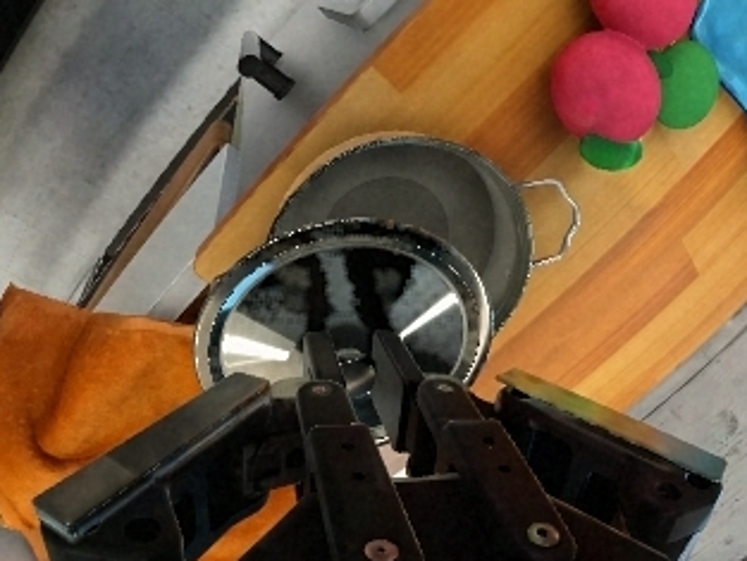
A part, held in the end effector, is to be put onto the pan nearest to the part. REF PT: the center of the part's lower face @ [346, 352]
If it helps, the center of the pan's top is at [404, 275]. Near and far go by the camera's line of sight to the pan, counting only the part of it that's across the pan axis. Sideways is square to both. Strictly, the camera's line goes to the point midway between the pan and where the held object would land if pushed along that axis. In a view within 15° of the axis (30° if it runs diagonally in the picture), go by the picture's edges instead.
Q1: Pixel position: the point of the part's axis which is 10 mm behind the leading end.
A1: [350, 373]

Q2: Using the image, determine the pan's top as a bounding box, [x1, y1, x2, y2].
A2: [260, 136, 533, 384]

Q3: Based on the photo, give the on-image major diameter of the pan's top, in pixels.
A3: 279

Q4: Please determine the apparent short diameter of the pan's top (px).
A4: 240

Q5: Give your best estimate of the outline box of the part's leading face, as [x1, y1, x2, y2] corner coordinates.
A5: [194, 216, 489, 447]

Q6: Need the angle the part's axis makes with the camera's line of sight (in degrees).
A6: 41.9

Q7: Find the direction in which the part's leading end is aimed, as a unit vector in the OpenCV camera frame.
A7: [-0.01, -0.61, 0.79]

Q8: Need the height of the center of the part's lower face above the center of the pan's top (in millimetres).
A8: 22

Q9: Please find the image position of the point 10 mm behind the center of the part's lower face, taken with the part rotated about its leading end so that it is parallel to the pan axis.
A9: [350, 371]

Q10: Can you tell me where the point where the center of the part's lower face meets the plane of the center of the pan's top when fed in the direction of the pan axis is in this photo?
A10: [337, 314]

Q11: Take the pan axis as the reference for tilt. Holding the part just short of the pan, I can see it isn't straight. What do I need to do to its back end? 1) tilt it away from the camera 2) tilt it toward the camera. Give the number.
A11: 2

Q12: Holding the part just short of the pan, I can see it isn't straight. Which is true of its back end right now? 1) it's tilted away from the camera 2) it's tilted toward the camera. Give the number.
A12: 1

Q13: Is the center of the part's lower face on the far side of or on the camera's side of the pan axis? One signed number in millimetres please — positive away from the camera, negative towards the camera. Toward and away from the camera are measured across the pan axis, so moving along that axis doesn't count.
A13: +7

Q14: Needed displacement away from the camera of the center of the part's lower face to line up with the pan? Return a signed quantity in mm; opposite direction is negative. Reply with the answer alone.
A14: -7
